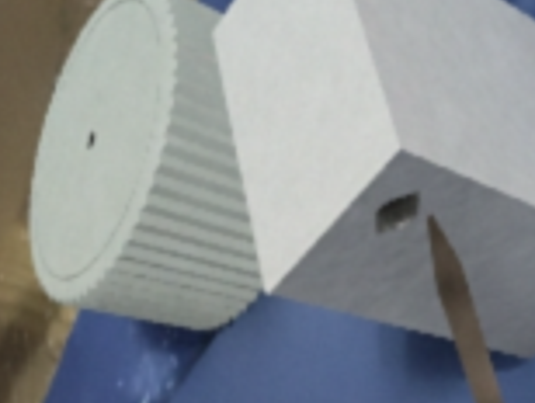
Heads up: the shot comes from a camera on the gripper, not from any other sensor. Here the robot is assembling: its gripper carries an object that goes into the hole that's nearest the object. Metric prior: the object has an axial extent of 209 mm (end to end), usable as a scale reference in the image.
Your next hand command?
Shift the object 4.0 mm to the left and 2.7 mm further from the camera. Then slide it straight in.
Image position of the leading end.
(429, 217)
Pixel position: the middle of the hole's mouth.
(397, 213)
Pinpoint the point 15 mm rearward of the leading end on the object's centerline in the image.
(458, 306)
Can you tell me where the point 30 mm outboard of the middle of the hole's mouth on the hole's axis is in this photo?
(453, 398)
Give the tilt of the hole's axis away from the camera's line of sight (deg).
51
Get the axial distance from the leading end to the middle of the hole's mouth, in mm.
4.4
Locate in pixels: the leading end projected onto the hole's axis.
(405, 237)
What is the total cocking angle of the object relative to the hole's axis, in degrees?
1
